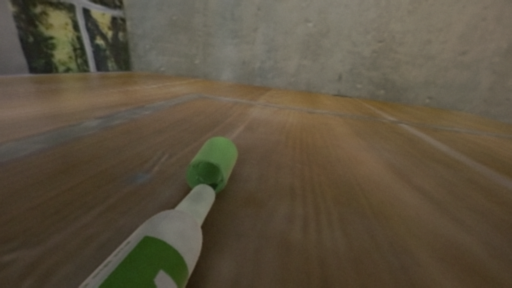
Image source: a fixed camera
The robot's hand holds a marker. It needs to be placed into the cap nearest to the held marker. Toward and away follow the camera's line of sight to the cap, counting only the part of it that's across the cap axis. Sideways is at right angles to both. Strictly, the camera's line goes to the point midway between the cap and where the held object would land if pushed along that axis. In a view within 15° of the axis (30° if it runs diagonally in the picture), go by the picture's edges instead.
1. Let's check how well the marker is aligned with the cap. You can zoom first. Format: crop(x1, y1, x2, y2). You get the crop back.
crop(150, 150, 260, 260)
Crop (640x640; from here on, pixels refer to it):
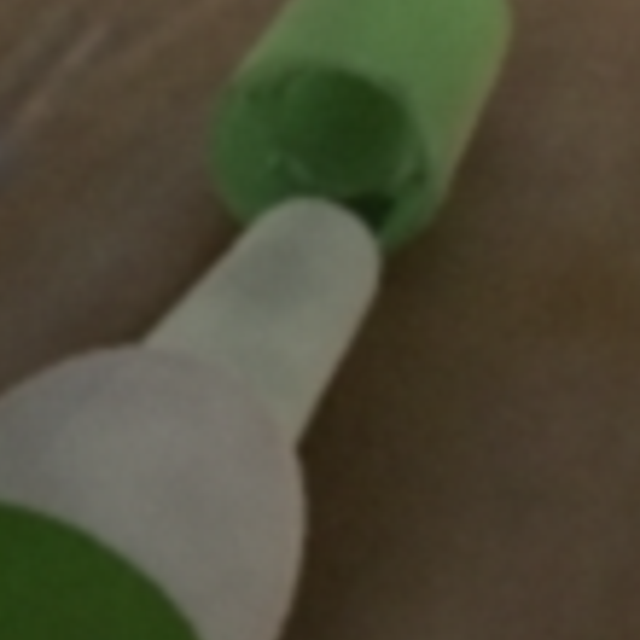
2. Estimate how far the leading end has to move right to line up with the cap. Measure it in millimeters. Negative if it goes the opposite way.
-4
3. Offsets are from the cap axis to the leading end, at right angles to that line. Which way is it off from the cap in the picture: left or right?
Right
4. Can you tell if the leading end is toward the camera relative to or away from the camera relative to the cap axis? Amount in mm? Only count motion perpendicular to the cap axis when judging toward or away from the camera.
0 mm
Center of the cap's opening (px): (324, 161)
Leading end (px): (371, 200)
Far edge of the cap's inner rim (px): (283, 239)
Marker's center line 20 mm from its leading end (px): (234, 398)
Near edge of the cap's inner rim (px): (367, 79)
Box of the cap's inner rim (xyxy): [222, 66, 427, 251]
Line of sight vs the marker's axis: 35 deg
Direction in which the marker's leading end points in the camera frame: [0.16, -0.31, 0.94]
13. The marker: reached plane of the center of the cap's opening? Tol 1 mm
Yes
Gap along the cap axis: 1 mm
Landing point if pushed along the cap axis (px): (374, 193)
